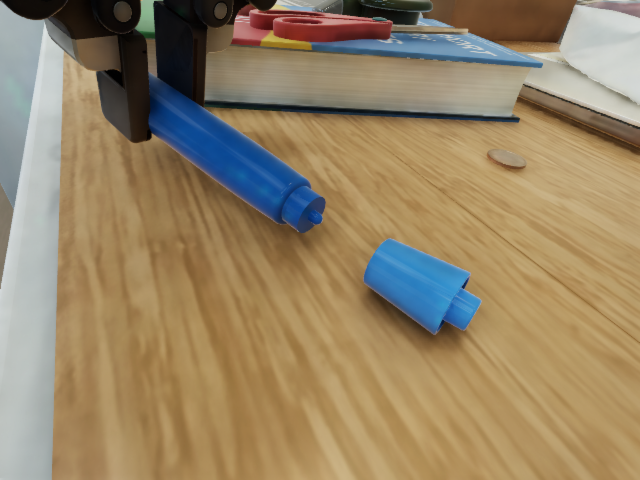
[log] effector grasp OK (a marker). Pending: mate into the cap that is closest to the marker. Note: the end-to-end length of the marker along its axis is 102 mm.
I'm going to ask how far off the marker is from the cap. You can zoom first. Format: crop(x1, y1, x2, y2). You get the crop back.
crop(230, 120, 460, 350)
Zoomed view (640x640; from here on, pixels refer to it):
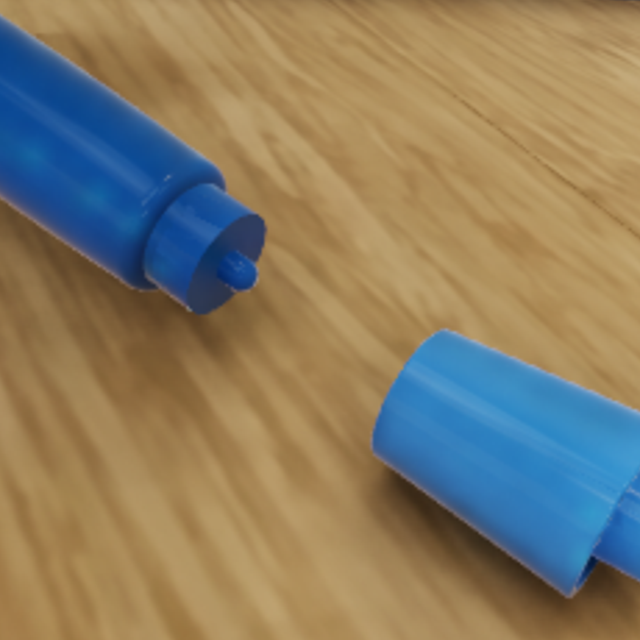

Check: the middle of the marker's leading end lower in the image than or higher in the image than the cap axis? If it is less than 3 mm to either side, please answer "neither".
neither

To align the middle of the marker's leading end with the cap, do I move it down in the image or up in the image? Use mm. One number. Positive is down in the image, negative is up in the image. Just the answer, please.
1.7

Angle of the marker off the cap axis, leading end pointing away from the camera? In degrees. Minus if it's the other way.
3

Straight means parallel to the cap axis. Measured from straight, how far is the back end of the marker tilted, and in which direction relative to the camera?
3°, toward the camera

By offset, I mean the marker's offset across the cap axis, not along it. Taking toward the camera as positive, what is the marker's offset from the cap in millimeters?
3.1 mm

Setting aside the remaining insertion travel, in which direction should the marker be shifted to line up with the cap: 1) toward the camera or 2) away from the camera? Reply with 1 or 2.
2
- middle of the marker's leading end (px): (254, 283)
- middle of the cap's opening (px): (411, 392)
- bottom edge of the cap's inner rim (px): (378, 449)
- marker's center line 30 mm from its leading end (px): (57, 145)
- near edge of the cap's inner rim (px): (394, 383)
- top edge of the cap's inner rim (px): (444, 335)
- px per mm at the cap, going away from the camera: 2.8
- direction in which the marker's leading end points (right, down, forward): [0.75, 0.55, -0.37]
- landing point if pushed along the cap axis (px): (412, 372)
